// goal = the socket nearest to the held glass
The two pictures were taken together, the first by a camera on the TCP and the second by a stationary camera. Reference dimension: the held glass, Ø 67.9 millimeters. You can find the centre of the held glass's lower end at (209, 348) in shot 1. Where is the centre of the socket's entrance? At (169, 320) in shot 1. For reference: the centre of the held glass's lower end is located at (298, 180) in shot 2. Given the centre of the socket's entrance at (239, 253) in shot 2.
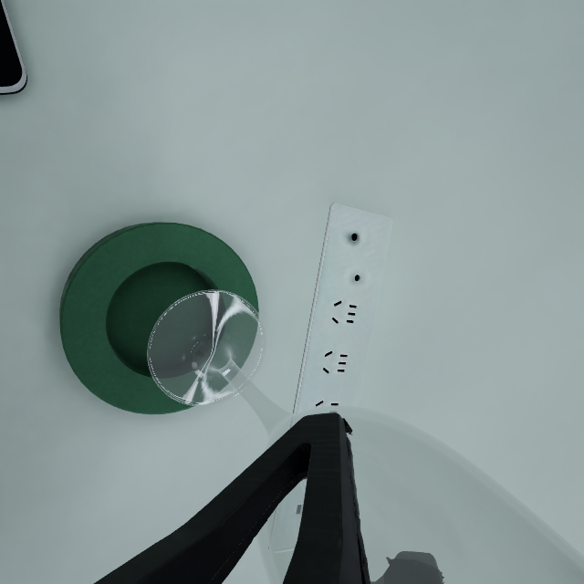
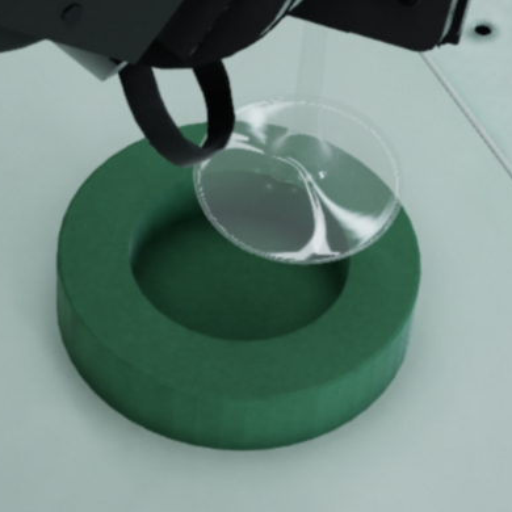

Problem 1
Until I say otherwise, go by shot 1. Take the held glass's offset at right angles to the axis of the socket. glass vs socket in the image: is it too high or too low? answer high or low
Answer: low
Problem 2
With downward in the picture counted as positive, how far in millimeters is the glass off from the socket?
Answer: +10.0 mm
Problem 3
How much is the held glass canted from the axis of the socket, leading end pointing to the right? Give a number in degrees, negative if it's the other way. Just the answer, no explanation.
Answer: +2
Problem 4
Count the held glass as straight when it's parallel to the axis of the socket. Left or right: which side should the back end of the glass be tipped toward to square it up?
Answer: Right
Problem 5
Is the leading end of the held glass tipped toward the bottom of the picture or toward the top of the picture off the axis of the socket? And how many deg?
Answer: Up, 3°
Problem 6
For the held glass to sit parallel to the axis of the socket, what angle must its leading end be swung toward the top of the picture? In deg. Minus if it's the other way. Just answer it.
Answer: -3
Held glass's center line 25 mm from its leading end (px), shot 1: (221, 362)
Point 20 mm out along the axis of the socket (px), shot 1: (177, 327)
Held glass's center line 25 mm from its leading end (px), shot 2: (304, 131)
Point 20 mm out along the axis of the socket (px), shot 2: (243, 214)
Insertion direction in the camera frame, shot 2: [-0.07, 0.64, 0.77]
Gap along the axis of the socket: 37.0 mm
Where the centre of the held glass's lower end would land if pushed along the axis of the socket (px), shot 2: (290, 254)
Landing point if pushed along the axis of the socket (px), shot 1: (191, 334)
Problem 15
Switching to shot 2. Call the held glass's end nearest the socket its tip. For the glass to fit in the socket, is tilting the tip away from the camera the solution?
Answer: No
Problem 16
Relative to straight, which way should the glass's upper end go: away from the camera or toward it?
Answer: Its upper end should go away from the camera.
